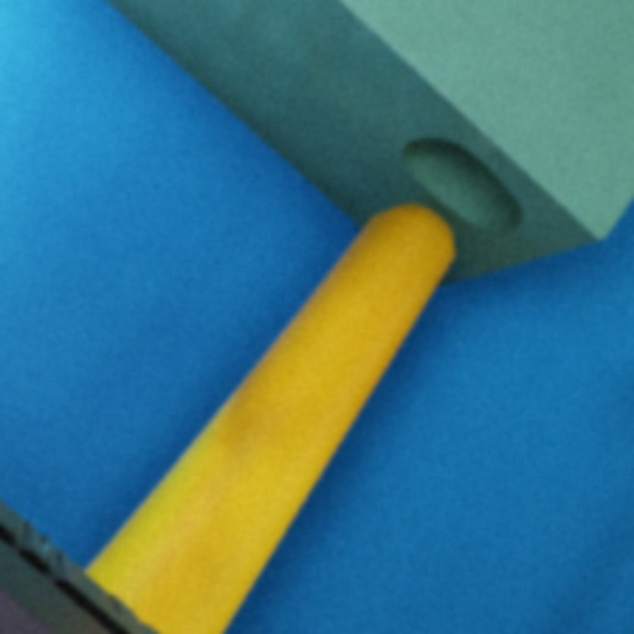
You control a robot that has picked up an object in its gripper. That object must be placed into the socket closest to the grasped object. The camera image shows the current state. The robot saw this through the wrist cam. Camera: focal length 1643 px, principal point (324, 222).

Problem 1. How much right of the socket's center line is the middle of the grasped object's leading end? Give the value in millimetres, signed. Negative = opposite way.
0
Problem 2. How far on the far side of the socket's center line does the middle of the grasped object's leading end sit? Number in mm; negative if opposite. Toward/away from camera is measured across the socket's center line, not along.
8
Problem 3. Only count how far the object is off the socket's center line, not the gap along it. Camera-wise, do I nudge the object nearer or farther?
nearer
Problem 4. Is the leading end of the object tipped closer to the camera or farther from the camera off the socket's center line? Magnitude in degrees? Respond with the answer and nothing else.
farther, 1°
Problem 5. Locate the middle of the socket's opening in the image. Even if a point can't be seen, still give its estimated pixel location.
(461, 184)
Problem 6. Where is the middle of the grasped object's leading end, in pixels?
(426, 223)
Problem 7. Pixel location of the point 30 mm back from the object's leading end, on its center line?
(209, 512)
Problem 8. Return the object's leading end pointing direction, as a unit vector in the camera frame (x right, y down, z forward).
[0.57, -0.73, 0.37]
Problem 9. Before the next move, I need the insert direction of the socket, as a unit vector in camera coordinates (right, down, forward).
[0.57, -0.74, 0.35]
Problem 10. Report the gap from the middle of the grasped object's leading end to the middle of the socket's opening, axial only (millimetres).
1 mm
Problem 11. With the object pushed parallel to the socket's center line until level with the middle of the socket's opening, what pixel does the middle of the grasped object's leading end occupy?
(433, 213)
